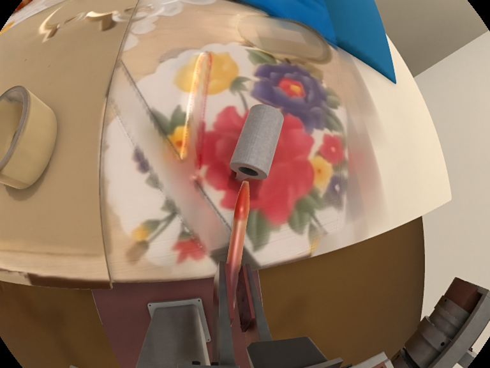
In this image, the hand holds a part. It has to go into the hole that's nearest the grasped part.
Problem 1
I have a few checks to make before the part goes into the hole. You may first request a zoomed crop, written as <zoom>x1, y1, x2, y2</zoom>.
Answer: <zoom>170, 140, 270, 240</zoom>
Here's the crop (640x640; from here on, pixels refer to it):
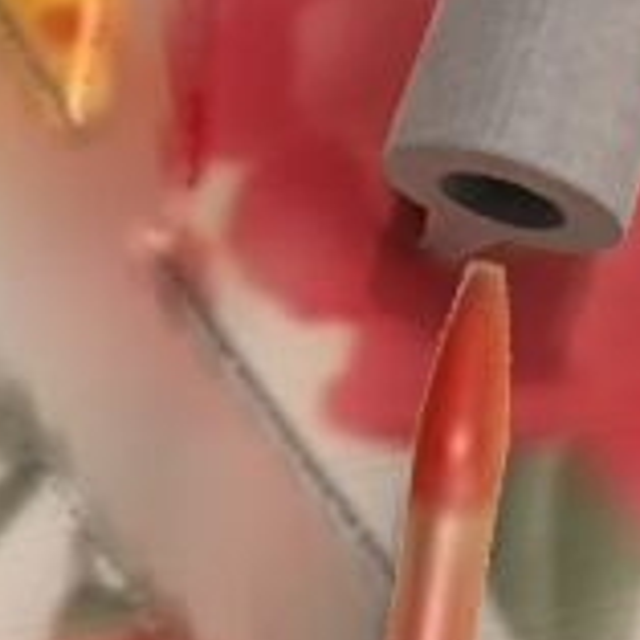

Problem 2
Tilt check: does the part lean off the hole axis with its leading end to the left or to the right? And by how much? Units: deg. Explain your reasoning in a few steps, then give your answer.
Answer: Leading end at (486, 267)
30 mm back along its center line: (449, 522)
If it were straight, that would be at (407, 512)
The difference has a component of 43.0 px to the right
At about 8.86 px/mm, that's 43.0 / 8.86 = 4.9 mm
Its tail end leans asin(4.9 / 30) = 9° that way, so its leading end points to the left
Final answer: left, 9°

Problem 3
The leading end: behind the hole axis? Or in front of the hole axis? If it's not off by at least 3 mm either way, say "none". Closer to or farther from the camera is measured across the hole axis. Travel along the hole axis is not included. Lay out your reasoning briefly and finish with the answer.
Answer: Leading end at (486, 267), hole at (501, 202)
Gap along the axis ≈ 6.7 mm
Pushed straight in, it lands at (503, 215)
Its miss has a component of 11.7 px away from the viewer
Scale that way ≈ 2.6 px/mm
Offset = 11.7 / 2.6 = 4.5 mm
Final answer: behind
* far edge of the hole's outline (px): (495, 221)
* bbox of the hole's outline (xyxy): [436, 171, 567, 230]
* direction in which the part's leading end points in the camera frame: [0.14, -0.96, 0.23]
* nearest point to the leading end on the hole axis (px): (484, 255)
